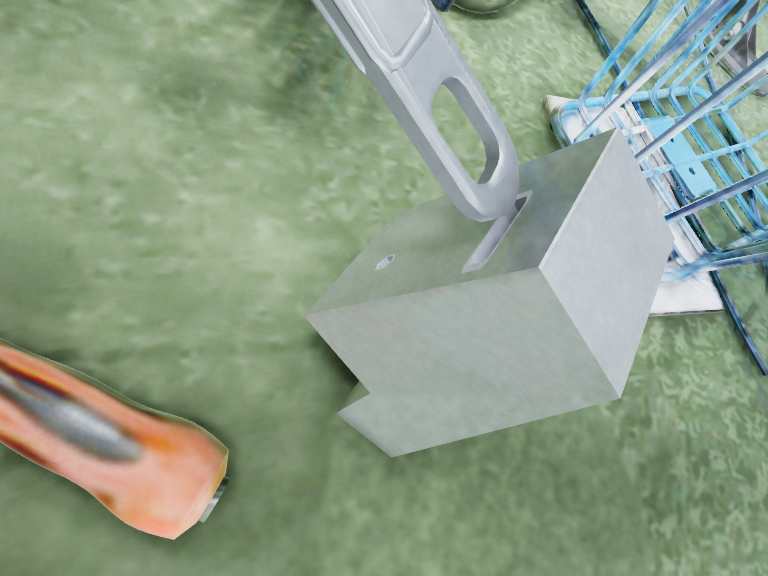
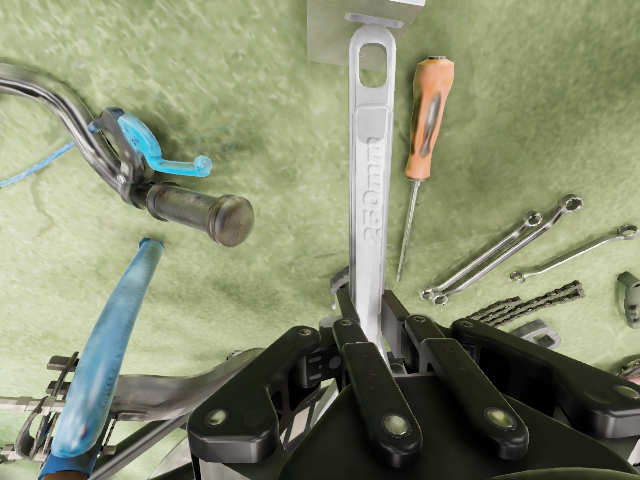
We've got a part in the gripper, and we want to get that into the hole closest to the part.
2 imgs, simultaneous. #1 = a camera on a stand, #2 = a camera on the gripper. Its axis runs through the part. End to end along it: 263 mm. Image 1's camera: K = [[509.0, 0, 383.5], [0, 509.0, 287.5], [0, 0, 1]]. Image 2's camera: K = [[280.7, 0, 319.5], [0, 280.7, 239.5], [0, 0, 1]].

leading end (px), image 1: [507, 206]
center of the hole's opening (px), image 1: [498, 229]
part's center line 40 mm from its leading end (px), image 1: [406, 45]
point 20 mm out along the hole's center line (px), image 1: [452, 156]
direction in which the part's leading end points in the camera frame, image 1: [0.58, 0.67, 0.46]
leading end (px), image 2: [372, 24]
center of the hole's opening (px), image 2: [373, 20]
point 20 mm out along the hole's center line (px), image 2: [367, 62]
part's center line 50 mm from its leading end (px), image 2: [369, 127]
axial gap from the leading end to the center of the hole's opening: 4.2 mm
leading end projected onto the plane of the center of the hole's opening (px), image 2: [373, 15]
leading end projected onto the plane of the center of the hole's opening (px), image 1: [516, 221]

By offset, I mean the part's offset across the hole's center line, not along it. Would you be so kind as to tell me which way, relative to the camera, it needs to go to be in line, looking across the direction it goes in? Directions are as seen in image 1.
Away from the camera

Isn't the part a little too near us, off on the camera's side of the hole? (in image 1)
Yes

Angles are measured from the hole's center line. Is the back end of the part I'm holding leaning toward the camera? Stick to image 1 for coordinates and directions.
Yes.

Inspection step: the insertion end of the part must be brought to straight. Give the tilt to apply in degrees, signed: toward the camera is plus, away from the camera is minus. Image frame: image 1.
8°
